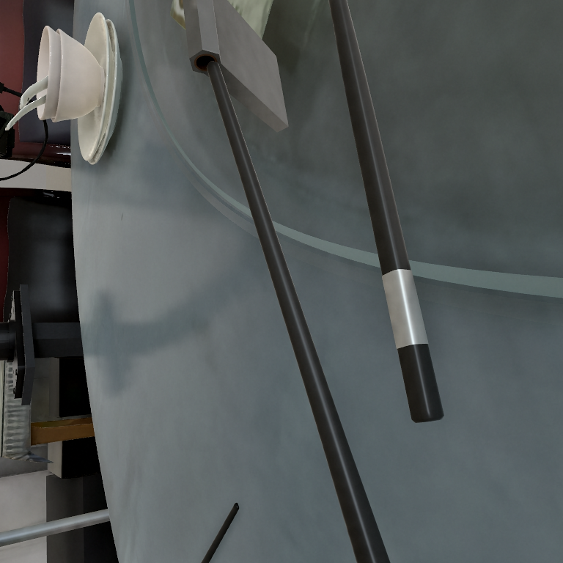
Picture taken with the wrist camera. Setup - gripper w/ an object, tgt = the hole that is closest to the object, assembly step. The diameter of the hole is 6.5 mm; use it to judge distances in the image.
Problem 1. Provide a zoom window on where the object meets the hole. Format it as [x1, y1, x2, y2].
[170, 30, 280, 140]
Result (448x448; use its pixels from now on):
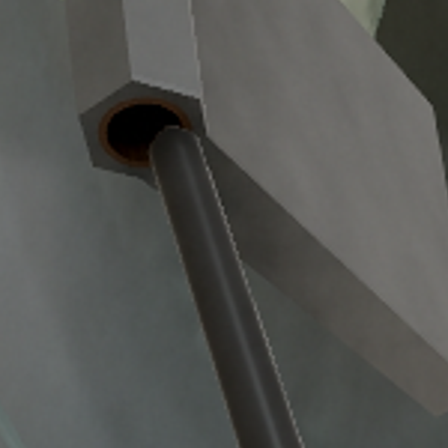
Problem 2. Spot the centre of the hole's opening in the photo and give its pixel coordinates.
(145, 133)
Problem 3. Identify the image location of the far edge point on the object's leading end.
(173, 160)
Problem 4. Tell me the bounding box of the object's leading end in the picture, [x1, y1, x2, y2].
[145, 119, 196, 160]
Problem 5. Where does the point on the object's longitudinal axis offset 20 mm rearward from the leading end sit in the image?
(232, 330)
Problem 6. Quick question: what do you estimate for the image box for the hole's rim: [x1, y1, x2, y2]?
[106, 103, 184, 161]
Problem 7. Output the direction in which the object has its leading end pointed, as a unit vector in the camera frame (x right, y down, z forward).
[-0.29, -0.91, 0.30]
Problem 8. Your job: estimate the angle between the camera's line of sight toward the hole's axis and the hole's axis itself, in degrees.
47 deg
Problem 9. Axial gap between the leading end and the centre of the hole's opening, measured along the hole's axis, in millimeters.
1.1 mm
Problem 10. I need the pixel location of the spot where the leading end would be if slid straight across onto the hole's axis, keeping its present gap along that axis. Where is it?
(146, 143)
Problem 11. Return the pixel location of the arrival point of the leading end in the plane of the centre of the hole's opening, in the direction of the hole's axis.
(170, 130)
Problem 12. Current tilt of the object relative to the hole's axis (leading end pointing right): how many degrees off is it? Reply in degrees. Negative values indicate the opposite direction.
-9
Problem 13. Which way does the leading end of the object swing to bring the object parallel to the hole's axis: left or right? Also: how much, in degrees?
right, 9 deg
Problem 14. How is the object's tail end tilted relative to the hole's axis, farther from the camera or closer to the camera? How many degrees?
closer, 2 deg
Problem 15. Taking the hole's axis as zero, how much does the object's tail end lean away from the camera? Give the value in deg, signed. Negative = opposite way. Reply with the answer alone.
-2
